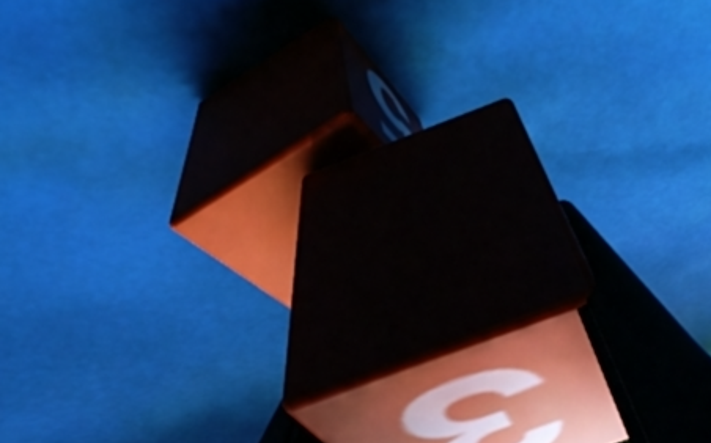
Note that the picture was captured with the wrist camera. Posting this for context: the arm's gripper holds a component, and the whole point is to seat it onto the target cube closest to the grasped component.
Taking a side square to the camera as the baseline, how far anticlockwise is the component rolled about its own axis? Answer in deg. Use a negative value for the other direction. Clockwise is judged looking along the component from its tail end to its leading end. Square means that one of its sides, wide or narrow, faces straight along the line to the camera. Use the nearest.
+12

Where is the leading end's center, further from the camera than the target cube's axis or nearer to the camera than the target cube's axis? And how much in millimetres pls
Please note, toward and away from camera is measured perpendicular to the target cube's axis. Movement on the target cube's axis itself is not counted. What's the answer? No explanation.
1 mm nearer

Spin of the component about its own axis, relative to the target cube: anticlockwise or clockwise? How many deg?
10 deg clockwise

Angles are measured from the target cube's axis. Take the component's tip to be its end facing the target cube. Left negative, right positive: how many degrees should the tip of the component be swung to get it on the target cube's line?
-5°

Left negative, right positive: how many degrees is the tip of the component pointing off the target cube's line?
5°
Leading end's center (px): [441, 205]
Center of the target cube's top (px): [324, 228]
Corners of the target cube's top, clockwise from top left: [162, 227], [349, 109], [460, 229], [304, 322]
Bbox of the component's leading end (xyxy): [299, 92, 559, 294]
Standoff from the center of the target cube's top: 2 mm
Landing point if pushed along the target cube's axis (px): [438, 196]
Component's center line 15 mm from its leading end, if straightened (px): [469, 292]
